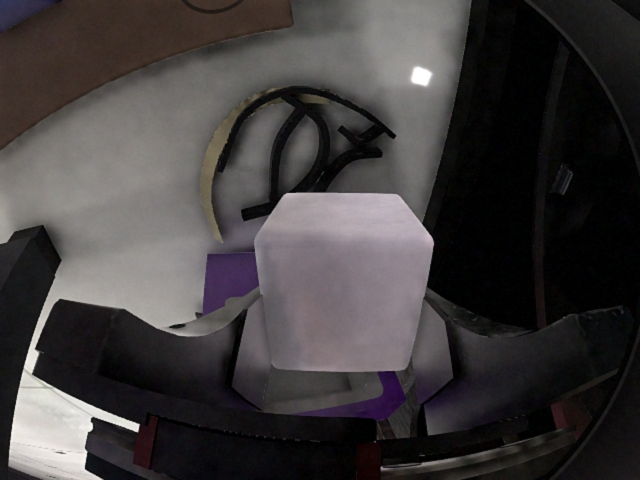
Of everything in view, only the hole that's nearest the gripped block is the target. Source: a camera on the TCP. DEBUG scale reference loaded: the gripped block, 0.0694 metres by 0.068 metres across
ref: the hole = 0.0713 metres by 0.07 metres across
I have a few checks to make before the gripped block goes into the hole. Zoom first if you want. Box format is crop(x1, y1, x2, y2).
crop(140, 130, 460, 450)
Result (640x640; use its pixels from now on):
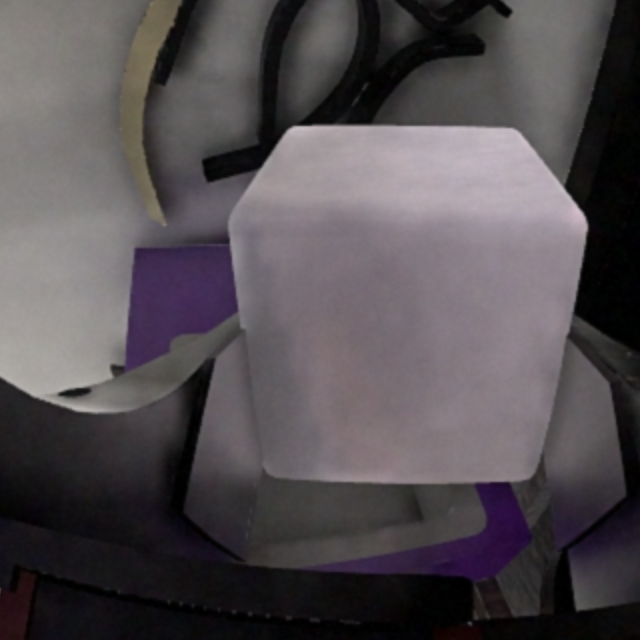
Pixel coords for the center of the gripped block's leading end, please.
(400, 402)
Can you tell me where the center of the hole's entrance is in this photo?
(314, 431)
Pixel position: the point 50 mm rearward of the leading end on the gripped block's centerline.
(404, 249)
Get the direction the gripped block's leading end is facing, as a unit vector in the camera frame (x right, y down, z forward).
[0.01, 0.92, 0.39]
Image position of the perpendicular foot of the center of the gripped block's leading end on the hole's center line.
(318, 404)
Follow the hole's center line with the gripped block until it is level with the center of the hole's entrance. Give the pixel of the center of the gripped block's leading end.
(391, 429)
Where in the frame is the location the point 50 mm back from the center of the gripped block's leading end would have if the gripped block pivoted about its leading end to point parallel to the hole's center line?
(438, 279)
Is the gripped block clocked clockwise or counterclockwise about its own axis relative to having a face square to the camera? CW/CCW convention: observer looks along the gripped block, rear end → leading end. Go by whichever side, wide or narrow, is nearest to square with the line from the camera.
counterclockwise
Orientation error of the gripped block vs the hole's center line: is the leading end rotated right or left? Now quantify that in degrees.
right, 11°
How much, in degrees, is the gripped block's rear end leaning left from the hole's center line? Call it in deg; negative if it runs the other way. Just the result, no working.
11
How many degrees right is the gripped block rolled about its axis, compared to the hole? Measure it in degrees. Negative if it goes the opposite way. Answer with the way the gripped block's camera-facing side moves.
-17
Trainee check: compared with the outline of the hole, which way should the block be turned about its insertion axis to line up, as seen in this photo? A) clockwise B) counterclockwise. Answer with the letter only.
B
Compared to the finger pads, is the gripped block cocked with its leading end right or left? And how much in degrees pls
0°
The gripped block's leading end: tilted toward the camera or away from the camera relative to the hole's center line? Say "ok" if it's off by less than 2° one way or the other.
toward
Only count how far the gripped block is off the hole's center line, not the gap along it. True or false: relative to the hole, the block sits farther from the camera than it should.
True
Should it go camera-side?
Yes.
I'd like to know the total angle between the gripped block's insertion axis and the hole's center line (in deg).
16°
